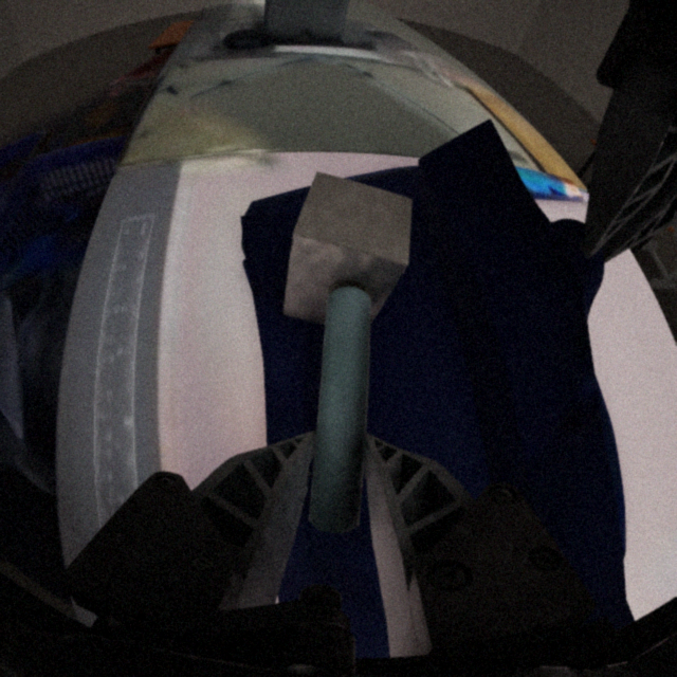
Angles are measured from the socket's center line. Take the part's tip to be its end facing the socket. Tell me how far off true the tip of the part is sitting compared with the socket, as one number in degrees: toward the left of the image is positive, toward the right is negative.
7°
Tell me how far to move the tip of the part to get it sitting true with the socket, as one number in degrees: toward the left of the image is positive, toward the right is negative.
-7°
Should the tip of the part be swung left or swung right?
It should be swung right.
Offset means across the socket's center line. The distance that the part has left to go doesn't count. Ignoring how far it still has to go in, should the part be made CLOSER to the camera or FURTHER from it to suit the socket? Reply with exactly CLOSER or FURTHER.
FURTHER
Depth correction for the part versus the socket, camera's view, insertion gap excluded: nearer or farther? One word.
farther
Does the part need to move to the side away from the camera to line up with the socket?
Yes
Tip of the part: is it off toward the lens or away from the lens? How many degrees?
Toward the lens, 6°
